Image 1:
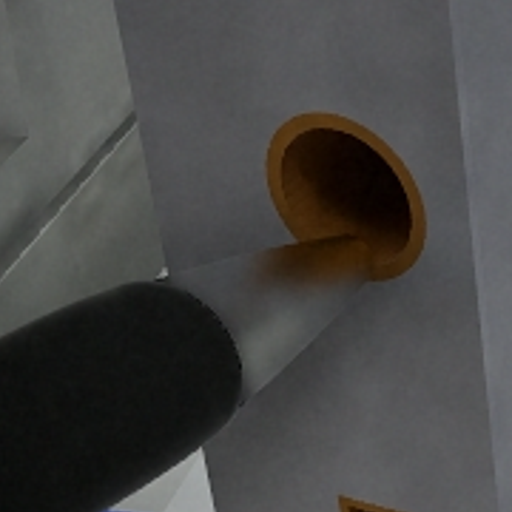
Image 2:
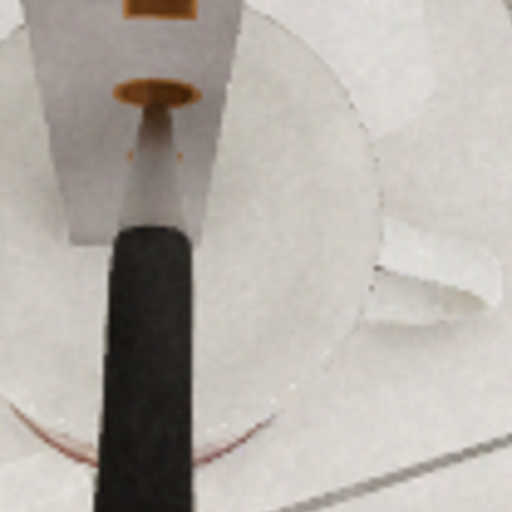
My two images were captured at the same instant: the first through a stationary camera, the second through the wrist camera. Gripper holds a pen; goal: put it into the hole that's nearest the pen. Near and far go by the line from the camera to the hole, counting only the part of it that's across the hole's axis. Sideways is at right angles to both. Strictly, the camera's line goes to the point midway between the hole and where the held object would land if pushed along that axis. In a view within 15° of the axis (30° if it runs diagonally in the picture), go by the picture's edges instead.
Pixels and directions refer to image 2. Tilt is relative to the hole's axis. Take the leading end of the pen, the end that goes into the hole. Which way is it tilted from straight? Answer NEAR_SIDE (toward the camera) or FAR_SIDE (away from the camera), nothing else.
FAR_SIDE
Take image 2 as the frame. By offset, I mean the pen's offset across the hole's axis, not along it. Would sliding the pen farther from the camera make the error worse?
Yes
